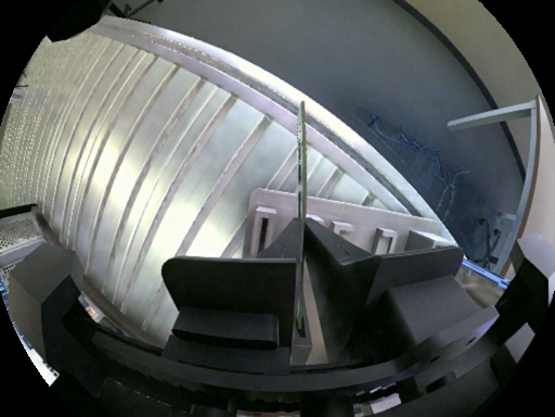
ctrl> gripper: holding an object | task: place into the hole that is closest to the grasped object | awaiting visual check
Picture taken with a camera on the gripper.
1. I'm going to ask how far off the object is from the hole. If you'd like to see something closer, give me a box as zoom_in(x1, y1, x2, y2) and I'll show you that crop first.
zoom_in(210, 130, 460, 380)
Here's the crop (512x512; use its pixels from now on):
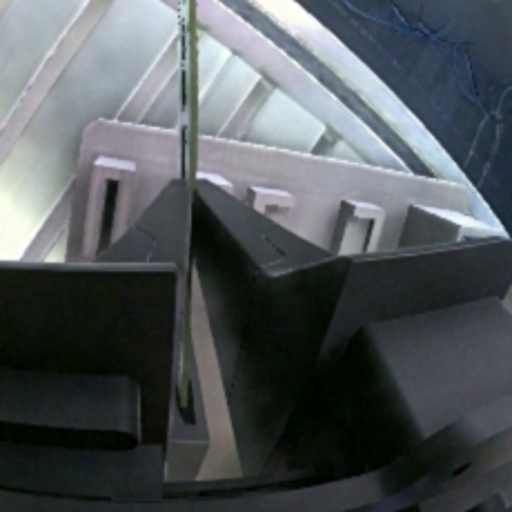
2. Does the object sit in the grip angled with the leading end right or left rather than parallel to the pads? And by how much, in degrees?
0°
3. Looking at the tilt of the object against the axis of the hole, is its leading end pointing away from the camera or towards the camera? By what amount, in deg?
7° away
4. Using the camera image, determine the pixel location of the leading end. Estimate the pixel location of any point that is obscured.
[180, 376]
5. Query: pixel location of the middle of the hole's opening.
[184, 392]
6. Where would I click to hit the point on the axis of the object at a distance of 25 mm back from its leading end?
[183, 320]
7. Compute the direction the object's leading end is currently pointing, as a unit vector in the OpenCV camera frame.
[0.02, 0.98, 0.22]
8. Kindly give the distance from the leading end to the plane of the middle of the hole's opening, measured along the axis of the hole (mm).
7.4
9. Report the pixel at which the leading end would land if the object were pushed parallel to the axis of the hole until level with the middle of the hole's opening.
[176, 391]
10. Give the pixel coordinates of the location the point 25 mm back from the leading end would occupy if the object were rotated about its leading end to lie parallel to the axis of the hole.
[196, 318]
